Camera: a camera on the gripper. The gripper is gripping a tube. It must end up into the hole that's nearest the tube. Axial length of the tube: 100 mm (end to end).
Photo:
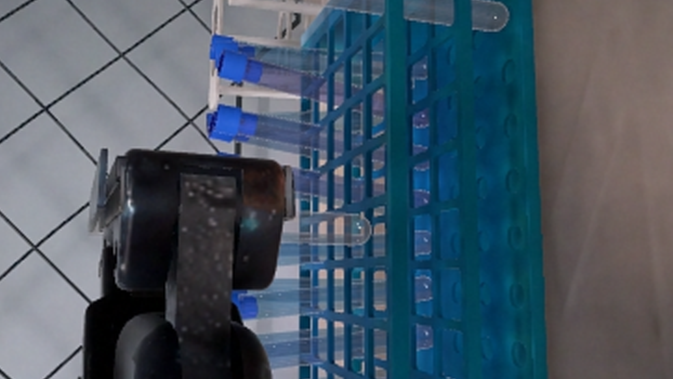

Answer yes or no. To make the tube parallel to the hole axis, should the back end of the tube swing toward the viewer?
No
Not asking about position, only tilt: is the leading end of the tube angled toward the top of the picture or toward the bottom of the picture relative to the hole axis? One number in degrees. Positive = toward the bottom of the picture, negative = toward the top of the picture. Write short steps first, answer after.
Leading end at [369, 230]
50 mm back along its center line: [240, 224]
If it were straight, that would be at [238, 226]
The difference has a component of 1.7 px toward the top of the picture
At about 2.86 px/mm, that's 1.7 / 2.86 = 0.6 mm
Its back end leans asin(0.6 / 50) = 1° that way, so its leading end points toward the bottom of the picture
Answer: 1
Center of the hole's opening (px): [376, 231]
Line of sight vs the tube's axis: 64°
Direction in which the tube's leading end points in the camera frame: [0.94, 0.06, 0.33]
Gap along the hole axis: 1.6 mm
